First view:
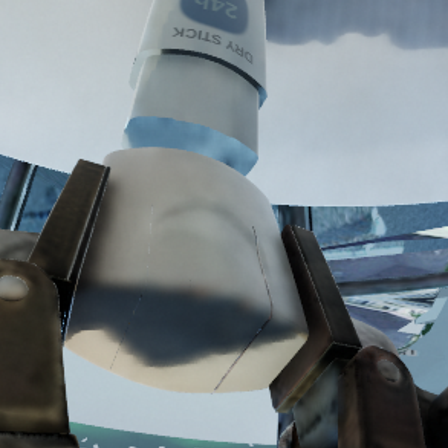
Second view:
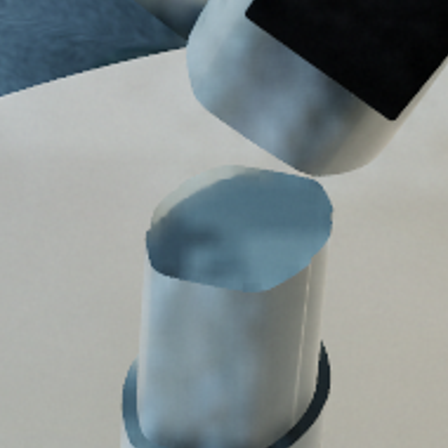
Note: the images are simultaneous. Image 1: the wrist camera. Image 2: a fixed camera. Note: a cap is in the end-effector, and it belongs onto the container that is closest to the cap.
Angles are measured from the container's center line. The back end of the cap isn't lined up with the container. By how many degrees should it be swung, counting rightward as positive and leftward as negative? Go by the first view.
-4°
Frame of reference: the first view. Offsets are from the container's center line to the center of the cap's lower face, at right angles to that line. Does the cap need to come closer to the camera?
No.
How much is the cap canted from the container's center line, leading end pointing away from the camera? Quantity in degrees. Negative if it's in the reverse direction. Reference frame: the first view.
26
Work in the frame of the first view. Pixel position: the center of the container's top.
[189, 152]
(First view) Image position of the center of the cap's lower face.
[181, 204]
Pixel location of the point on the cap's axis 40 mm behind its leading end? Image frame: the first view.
[182, 326]
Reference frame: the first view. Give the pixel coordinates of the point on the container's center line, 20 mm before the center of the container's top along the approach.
[181, 211]
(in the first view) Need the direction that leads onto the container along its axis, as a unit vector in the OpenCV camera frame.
[0.09, -0.86, 0.50]
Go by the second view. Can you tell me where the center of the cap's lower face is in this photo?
[290, 85]
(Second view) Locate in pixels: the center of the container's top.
[242, 220]
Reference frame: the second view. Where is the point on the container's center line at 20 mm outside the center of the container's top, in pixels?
[253, 89]
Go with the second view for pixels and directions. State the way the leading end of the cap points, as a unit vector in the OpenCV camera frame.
[-0.48, 0.72, 0.49]
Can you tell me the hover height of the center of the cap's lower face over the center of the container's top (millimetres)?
20.9 mm
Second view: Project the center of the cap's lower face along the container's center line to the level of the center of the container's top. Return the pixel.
[277, 222]
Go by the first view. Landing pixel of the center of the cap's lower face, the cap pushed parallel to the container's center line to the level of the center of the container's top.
[190, 141]
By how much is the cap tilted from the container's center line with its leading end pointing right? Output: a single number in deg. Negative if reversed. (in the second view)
-26
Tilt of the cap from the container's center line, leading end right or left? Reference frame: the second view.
left
